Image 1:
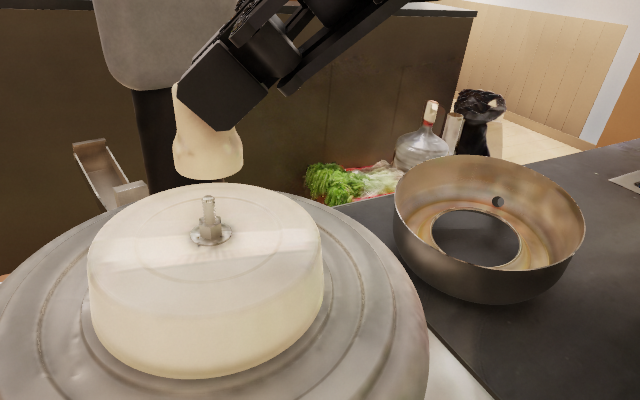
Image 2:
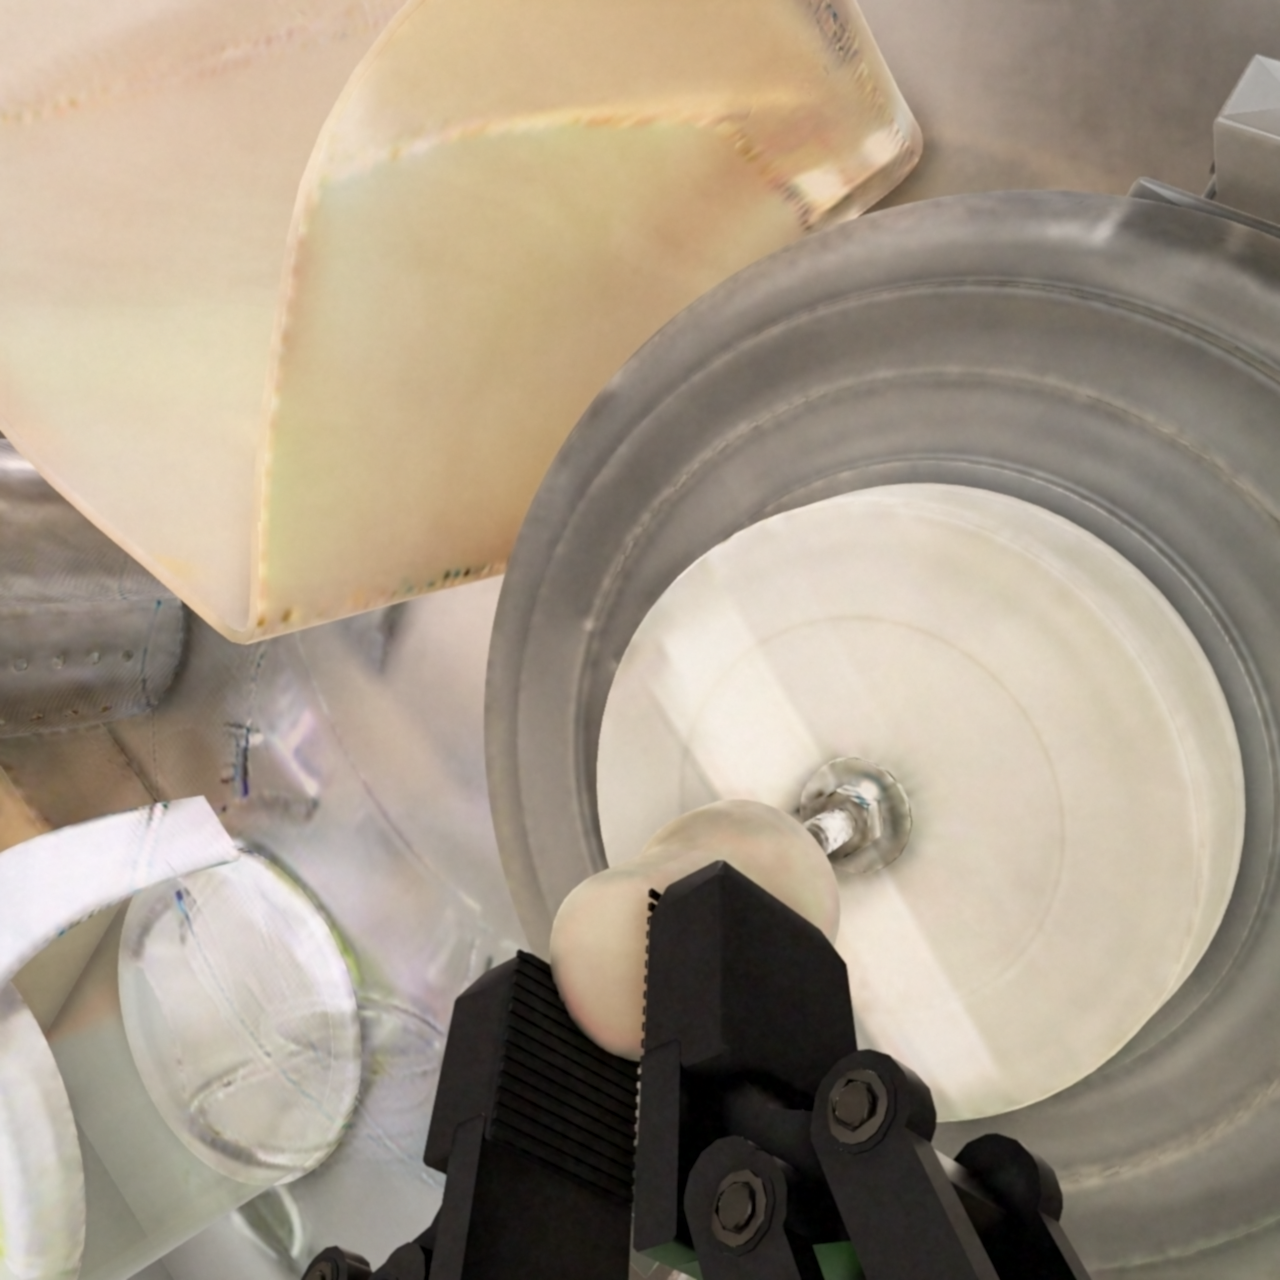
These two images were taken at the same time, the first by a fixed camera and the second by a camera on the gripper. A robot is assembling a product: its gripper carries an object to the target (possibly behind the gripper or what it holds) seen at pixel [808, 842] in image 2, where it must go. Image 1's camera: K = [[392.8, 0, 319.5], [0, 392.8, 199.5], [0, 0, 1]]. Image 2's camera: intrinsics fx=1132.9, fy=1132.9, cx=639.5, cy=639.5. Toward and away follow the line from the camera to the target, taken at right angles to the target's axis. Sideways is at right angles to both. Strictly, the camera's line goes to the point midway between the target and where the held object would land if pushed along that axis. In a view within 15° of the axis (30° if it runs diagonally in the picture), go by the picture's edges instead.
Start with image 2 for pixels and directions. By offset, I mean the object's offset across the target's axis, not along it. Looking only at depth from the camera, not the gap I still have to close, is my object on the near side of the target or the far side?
It's on the far side.
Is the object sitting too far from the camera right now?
Yes
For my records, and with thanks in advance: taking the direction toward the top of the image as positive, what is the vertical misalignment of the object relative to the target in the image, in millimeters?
-1.6 mm
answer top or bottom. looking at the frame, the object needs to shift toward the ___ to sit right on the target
top
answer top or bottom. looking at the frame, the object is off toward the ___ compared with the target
bottom
